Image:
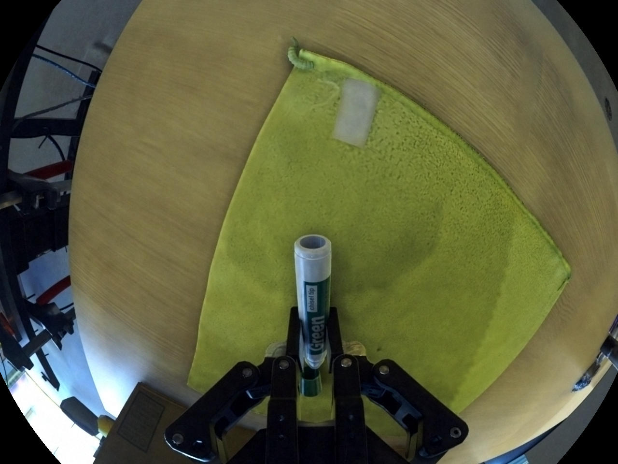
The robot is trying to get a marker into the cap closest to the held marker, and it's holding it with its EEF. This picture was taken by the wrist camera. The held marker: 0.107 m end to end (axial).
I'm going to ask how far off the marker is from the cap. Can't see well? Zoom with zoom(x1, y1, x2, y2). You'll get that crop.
zoom(260, 310, 360, 410)
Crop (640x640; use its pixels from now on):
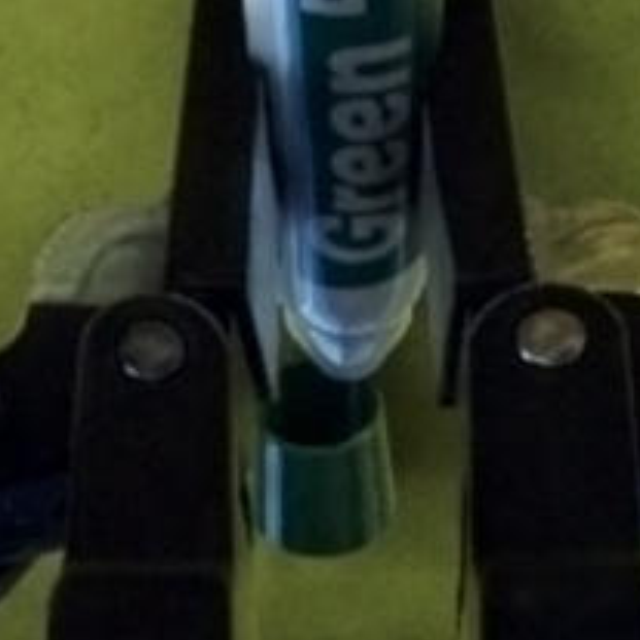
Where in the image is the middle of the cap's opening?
(316, 403)
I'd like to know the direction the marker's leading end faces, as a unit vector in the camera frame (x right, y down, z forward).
[0.02, 0.89, 0.45]
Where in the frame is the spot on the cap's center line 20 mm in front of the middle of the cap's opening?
(310, 299)
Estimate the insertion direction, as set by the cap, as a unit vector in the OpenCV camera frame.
[0.03, 0.96, 0.29]
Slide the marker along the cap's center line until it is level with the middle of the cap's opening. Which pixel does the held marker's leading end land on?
(350, 402)
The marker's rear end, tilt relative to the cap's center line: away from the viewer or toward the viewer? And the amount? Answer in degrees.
Toward, 10°
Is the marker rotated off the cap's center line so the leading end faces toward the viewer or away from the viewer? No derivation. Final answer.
Away
